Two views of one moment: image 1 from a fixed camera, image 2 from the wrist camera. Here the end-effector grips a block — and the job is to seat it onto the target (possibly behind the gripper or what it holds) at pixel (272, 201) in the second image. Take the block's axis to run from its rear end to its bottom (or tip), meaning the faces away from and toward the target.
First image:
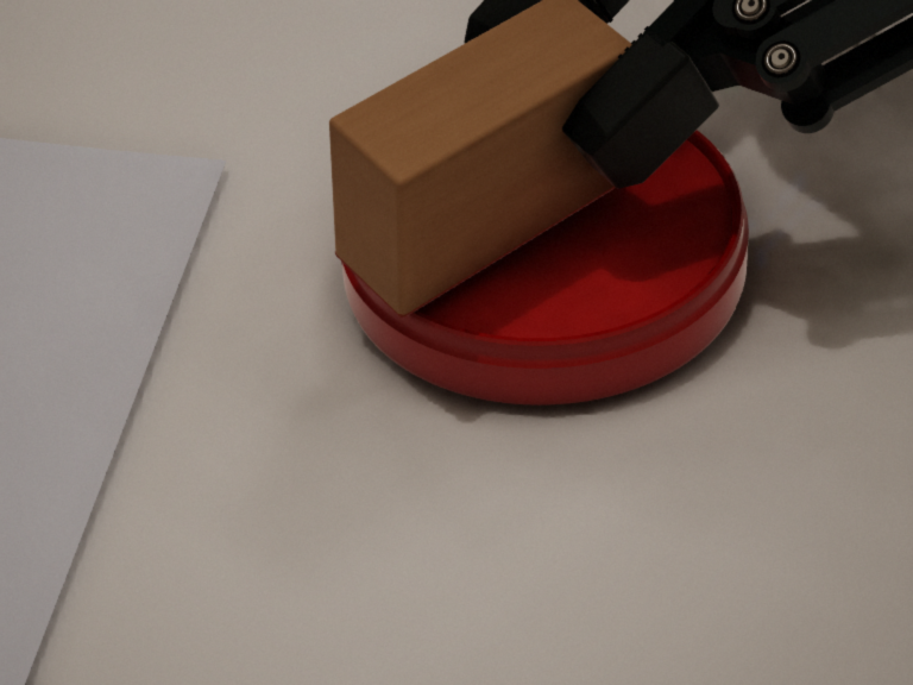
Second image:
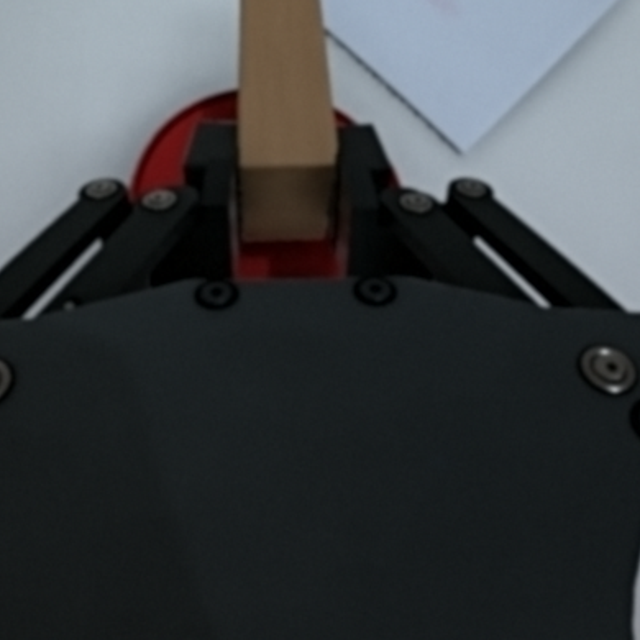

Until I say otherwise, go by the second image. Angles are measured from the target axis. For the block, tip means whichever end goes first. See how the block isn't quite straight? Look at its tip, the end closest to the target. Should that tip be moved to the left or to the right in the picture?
Left
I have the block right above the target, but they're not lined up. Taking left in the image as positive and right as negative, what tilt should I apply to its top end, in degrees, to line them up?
-8°
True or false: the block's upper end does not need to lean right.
false
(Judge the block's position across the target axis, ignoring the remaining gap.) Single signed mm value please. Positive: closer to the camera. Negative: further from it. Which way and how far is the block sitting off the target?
-11.2
